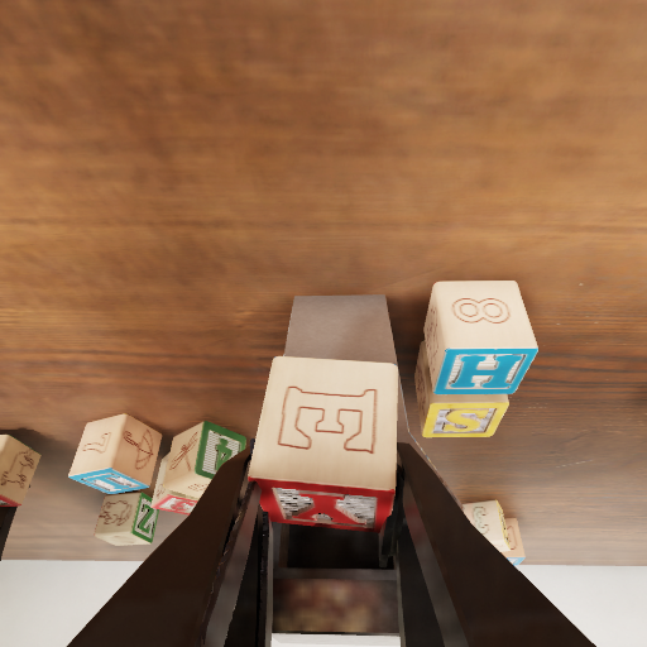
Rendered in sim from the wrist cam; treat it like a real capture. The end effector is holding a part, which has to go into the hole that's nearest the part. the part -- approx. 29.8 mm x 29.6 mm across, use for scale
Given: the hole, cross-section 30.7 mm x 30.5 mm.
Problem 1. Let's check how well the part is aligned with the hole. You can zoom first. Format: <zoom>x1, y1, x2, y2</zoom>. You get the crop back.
<zoom>210, 370, 480, 640</zoom>
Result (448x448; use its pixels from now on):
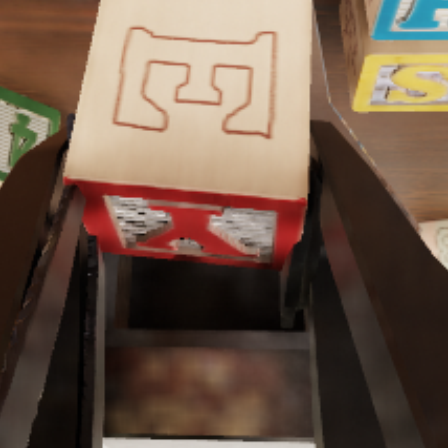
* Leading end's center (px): x=204, y=164
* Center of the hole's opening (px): x=213, y=226
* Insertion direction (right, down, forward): [0.05, 0.62, 0.78]
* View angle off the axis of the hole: 17 deg
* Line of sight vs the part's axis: 22 deg
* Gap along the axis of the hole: 10.0 mm
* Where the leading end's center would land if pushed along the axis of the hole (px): x=206, y=186
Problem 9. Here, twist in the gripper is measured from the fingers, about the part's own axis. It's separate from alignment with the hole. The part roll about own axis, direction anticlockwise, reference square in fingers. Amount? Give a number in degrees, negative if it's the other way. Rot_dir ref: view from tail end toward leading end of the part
-5
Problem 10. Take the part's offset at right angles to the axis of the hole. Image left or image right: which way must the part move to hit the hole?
Image right
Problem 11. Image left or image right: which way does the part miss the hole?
Image left
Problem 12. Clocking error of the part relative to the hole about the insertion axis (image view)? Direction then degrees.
CW 5 deg
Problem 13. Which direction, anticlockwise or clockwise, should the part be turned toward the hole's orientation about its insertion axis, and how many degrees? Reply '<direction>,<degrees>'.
anticlockwise,5
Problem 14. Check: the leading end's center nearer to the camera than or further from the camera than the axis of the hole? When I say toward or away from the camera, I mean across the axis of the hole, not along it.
Further
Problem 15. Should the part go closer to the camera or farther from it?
Closer
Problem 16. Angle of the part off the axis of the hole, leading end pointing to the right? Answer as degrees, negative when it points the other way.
0
